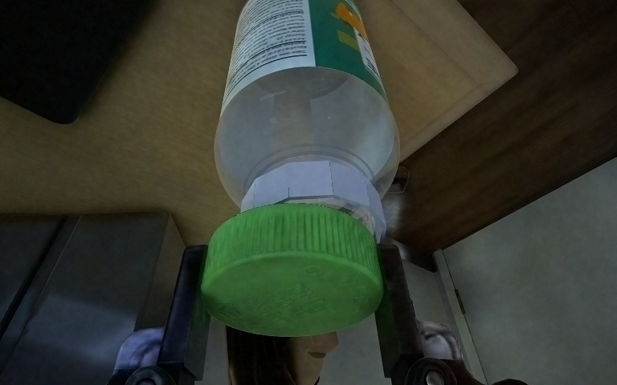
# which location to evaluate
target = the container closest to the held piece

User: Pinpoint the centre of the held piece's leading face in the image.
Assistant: (292, 255)

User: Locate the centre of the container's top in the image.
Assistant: (313, 242)

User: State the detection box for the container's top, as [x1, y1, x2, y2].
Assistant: [238, 194, 386, 277]

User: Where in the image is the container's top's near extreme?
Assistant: (312, 193)

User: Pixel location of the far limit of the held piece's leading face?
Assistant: (295, 293)

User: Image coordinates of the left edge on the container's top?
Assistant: (238, 245)

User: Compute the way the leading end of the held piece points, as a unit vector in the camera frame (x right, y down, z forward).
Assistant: [-0.03, -0.74, 0.67]

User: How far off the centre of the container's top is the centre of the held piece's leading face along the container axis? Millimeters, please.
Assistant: 3.2 mm

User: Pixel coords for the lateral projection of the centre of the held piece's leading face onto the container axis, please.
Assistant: (313, 250)

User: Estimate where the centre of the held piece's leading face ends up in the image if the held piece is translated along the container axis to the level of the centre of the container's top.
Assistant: (292, 247)

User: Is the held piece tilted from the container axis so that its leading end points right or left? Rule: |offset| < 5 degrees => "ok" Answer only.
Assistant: ok

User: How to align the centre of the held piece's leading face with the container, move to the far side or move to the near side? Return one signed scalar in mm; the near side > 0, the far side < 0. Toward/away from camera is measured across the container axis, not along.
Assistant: 2.9

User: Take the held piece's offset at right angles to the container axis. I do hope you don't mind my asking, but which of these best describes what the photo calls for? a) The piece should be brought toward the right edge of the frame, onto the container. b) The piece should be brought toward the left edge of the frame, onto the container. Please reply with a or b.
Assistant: a

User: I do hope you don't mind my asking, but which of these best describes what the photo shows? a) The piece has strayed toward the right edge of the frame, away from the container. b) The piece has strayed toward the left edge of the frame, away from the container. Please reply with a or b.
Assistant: b
